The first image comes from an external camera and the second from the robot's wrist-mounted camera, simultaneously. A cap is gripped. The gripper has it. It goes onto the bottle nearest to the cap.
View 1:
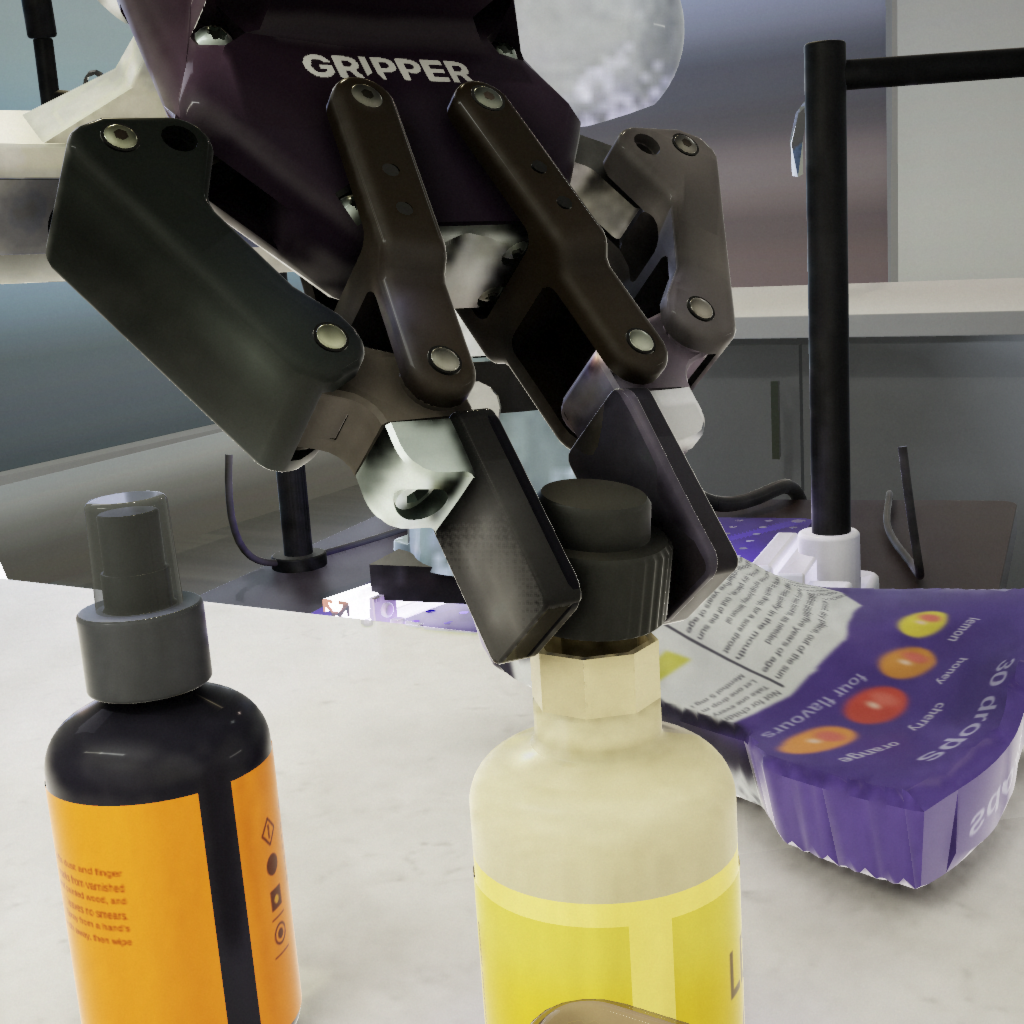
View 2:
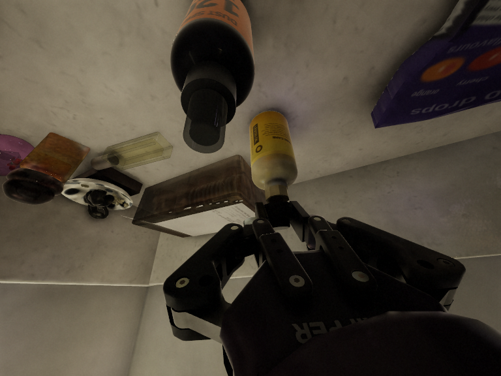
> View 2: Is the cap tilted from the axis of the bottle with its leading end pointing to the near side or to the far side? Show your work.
If it were straight, the cap would be seen about 65° from end-on
It's seen about 74° from end-on
Its rear end leans 74 - 65 = 9° to the far side, so its leading end points to the near side
Answer: near side
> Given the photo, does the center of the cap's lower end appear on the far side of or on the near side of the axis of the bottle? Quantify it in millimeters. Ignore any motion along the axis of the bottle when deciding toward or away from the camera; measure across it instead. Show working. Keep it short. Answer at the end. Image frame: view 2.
View 2: leading end at [276, 205], bottle at [277, 200]
View 1: leading end at [585, 610], bottle at [592, 639]
Let g be the gap along the axis, d the offset away from view 2's camera, and s the offset to the right in view 2
s ≈ -1.7 mm
In view 2 it looks 5.2 mm out along the axis: 0.89 g + 0.45 d = 5.2
In view 1 it looks -1.0 mm across the axis (right is positive): 0.75 d + 0.66 s = -1.0
Solving: g = 5.8 mm, d = 0.2 mm
Answer: far side, 0.2 mm
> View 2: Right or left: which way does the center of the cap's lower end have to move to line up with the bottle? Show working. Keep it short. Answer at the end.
Leading end at [276, 205], bottle at [277, 200]
Gap along the axis ≈ 5.6 mm
Pushed straight on, it lands at [275, 200]
Its miss has a component of 1.9 px left
Scale that way ≈ 1.08 px/mm
Offset = 1.9 / 1.08 = 1.8 mm
Answer: right
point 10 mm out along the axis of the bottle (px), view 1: [589, 582]
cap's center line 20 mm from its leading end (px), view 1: [594, 497]
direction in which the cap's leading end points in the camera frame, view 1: [-0.05, 0.95, 0.30]
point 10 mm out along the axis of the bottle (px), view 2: [278, 209]
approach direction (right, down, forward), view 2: [-0.04, -0.85, 0.52]
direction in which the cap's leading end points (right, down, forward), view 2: [-0.07, -0.92, 0.38]
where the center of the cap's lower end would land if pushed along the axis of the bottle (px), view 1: [587, 642]
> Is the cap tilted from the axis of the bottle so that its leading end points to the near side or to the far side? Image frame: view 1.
far side
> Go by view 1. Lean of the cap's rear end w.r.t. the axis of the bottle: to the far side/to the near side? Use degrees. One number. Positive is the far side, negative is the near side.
-6
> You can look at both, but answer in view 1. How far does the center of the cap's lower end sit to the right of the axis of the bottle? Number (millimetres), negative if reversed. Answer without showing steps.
-1.0
